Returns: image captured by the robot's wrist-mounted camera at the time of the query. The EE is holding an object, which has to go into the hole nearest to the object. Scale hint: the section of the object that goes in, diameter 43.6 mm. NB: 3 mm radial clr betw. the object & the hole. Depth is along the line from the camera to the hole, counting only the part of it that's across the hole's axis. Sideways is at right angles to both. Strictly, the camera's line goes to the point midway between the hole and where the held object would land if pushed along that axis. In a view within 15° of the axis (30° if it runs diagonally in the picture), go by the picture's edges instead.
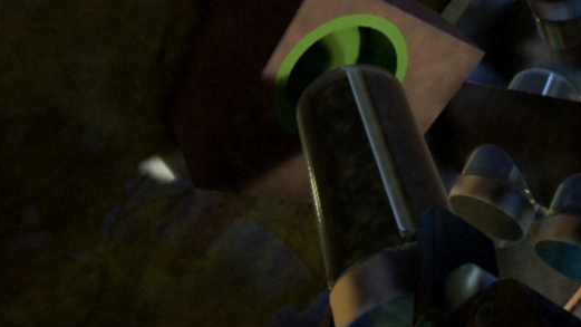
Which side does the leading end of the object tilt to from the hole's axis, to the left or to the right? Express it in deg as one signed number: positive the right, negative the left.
15
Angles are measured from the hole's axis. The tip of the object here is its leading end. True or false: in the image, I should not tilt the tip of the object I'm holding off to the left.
False
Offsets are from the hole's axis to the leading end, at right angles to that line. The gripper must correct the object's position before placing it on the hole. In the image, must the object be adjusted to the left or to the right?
To the right
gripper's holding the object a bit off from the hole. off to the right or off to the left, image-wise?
to the left
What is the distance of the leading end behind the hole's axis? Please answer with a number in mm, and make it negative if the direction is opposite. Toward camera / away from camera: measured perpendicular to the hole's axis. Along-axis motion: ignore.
5
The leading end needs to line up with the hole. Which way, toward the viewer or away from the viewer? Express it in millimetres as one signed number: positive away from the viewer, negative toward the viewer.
-5
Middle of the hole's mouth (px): [343, 81]
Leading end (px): [349, 103]
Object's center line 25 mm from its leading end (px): [363, 150]
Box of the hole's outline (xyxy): [284, 26, 396, 130]
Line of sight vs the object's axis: 45°
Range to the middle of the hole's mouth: 21.0 cm
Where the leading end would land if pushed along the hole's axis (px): [342, 93]
